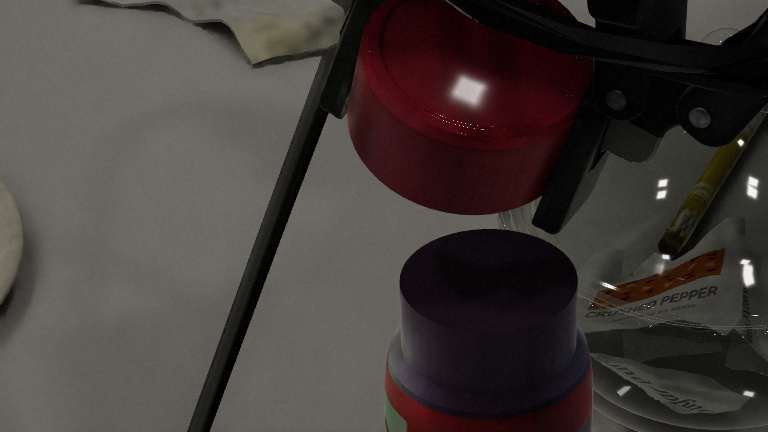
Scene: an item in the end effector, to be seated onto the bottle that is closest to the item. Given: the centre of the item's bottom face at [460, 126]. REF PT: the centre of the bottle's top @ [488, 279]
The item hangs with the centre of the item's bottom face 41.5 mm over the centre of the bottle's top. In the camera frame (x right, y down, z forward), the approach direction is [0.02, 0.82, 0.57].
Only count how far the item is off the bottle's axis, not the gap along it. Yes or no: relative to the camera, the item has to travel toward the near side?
Yes

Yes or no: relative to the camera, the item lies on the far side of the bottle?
Yes

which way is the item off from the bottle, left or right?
left

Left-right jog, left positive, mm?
-6.2 mm

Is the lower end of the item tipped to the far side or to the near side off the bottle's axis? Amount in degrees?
19 degrees to the far side

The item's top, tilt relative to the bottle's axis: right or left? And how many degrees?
10 degrees right
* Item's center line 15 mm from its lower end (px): [471, 85]
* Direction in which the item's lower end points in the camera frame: [-0.14, 0.59, 0.80]
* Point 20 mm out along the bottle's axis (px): [488, 209]
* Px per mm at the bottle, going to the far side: 2.5
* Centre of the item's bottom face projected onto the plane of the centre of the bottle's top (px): [462, 274]
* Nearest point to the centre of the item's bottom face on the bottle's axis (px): [488, 130]
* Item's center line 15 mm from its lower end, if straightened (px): [460, 70]
